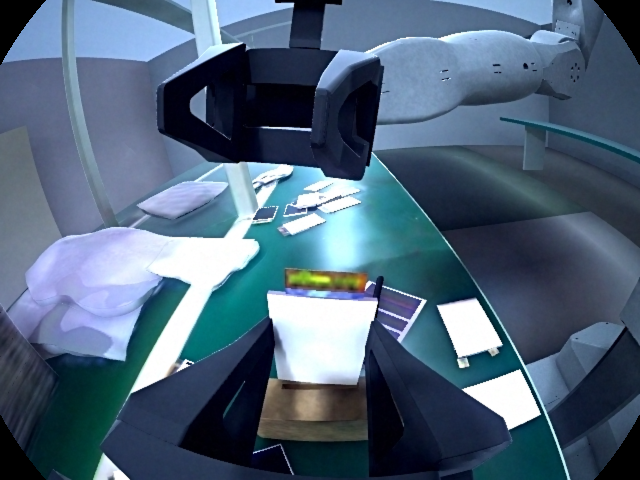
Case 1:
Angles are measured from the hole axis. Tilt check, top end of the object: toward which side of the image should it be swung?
Left
